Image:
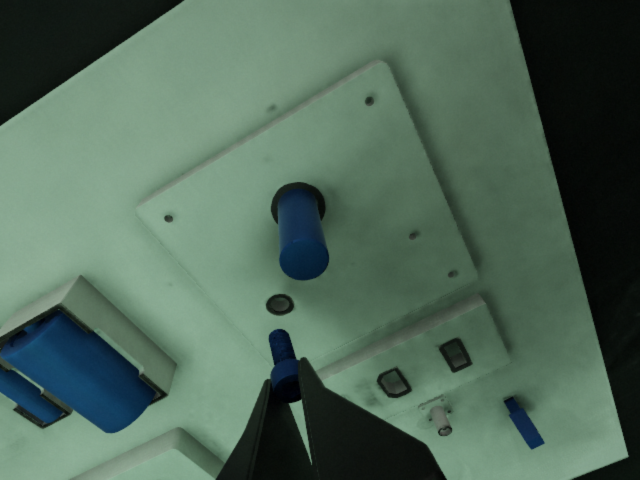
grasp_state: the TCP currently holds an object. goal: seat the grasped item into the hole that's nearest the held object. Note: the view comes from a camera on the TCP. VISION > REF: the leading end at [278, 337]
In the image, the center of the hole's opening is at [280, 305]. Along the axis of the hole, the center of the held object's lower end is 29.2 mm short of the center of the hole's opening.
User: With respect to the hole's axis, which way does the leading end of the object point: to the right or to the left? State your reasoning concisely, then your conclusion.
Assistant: Leading end at [278, 337]
20 mm back along its center line: [288, 372]
If it were straight, that would be at [279, 376]
The difference has a component of 8.5 px to the right
At about 2.88 px/mm, that's 8.5 / 2.88 = 3.0 mm
Its back end leans asin(3.0 / 20) = 9° that way, so its leading end points to the left
=> left

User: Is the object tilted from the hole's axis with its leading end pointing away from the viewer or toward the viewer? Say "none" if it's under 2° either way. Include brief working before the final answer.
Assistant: If it were straight, the object would be seen about 42° from end-on
It's seen about 39° from end-on
Its back end leans 42 - 39 = 3° toward the viewer, so its leading end points away from the viewer
=> away

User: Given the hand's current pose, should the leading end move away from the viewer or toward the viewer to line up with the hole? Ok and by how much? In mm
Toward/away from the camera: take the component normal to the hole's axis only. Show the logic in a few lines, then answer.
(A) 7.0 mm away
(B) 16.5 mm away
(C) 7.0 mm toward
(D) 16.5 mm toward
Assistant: Leading end at [278, 337], hole at [280, 305]
Gap along the axis ≈ 29.2 mm
Pushed straight in, it lands at [277, 292]
Its miss has a component of 12.4 px toward the viewer
Scale that way ≈ 1.76 px/mm
Offset = 12.4 / 1.76 = 7.0 mm
=> A

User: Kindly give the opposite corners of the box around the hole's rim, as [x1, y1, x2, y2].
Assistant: [270, 297, 289, 312]

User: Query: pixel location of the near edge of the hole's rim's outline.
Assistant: [279, 297]

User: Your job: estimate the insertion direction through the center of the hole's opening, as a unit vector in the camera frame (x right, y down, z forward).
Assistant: [-0.10, -0.48, 0.87]

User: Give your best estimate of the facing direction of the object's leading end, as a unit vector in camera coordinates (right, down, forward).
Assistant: [-0.25, -0.41, 0.88]

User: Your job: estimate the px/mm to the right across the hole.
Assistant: 2.2

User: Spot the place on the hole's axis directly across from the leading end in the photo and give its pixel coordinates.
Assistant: [281, 350]
